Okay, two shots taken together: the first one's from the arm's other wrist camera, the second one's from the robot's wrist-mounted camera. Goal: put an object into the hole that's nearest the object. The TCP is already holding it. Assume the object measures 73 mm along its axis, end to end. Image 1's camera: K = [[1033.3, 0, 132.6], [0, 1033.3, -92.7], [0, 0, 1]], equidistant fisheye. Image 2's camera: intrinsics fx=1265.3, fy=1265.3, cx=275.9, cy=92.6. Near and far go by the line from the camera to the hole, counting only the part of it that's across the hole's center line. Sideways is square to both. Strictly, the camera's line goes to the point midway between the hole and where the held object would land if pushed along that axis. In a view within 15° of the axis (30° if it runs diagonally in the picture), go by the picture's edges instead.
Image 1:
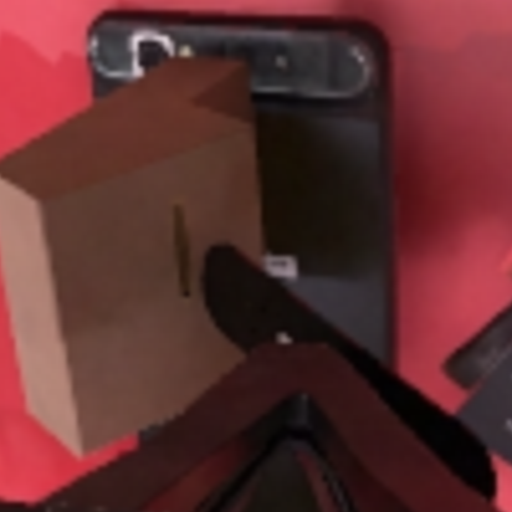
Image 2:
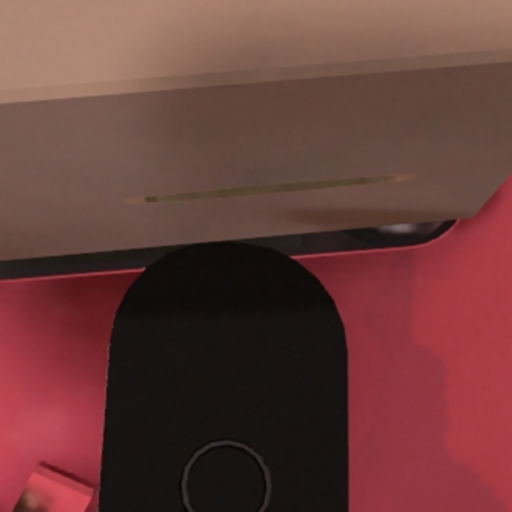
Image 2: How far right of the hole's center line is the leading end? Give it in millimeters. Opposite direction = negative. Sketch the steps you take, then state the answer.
Leading end at (232, 243), hole at (271, 189)
Gap along the axis ≈ 3.5 mm
Pushed straight in, it lands at (228, 198)
Its miss has a component of 43.2 px left
Scale that way ≈ 13.19 px/mm
Offset = 43.2 / 13.19 = 3.3 mm
Final answer: -3.3

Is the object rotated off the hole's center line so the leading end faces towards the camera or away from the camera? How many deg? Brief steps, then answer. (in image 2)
If it were straight, the object would be seen about 79° from end-on
It's seen about 73° from end-on
Its back end leans 79 - 73 = 6° towards the camera, so its leading end points away from the camera
Final answer: away, 6°

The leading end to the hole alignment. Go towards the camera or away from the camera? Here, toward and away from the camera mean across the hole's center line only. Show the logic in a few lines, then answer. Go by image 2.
Image 2: leading end at (232, 243), hole at (271, 189)
Image 1: leading end at (204, 269), hole at (182, 251)
Let g be the gap along the axis, d the offset away from image 2's camera, and s the offset to the right in image 2
s ≈ -3.3 mm
In image 2 it looks 3.8 mm out along the axis: 0.97 g + 0.23 d = 3.8
In image 1 it looks 1.0 mm across the axis (down is positive): -0.71 d - 0.7 s = 1.0
Solving: g = 3.5 mm, d = 1.8 mm
Final answer: towards
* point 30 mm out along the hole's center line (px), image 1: (293, 309)
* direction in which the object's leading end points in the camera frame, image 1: [-0.47, -0.19, 0.86]
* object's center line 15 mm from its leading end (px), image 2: (226, 447)
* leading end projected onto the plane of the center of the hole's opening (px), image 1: (192, 263)

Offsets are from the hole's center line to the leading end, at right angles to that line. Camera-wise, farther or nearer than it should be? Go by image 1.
Farther
